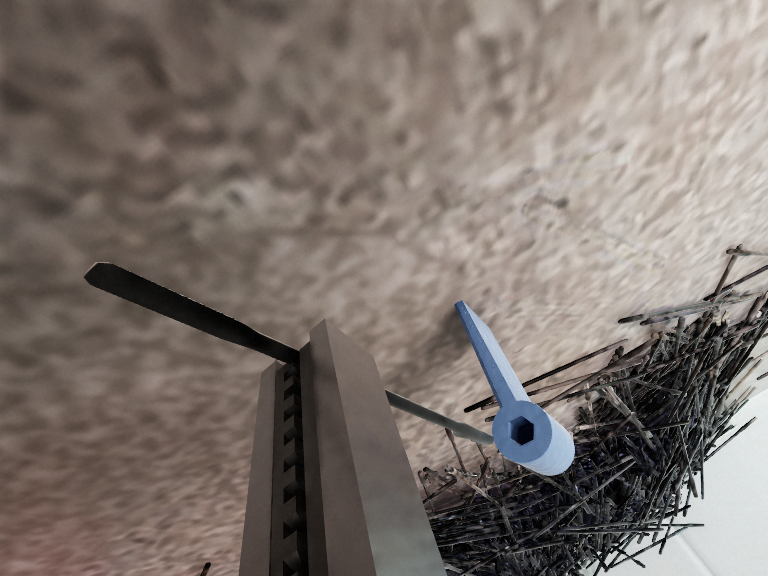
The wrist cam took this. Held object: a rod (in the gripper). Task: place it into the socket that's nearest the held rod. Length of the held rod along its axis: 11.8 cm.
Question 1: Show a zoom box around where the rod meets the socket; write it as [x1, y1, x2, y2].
[440, 390, 570, 520]
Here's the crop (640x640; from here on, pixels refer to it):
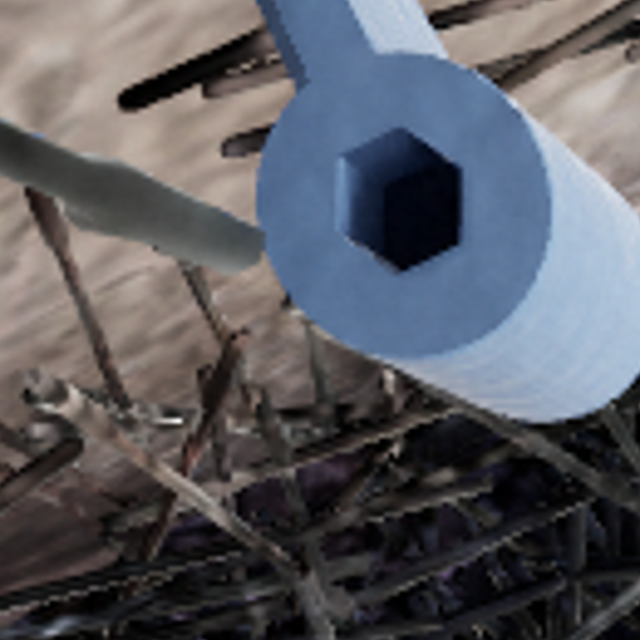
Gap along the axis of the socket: 14 mm

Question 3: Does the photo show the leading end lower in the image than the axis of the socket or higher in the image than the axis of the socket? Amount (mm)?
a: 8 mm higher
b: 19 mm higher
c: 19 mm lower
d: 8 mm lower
d

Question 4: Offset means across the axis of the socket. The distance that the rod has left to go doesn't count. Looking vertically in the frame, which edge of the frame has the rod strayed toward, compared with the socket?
The bottom edge
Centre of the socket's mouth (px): (397, 199)
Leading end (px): (246, 251)
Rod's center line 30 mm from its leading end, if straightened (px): (40, 148)

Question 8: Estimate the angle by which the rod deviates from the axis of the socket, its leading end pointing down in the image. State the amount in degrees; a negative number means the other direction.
-1
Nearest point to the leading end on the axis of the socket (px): (330, 155)

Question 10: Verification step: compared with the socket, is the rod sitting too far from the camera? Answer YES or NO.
YES

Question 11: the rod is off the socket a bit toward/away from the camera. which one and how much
away, 2 mm
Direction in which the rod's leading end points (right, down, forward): [0.55, 0.42, 0.72]
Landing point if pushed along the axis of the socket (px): (319, 287)
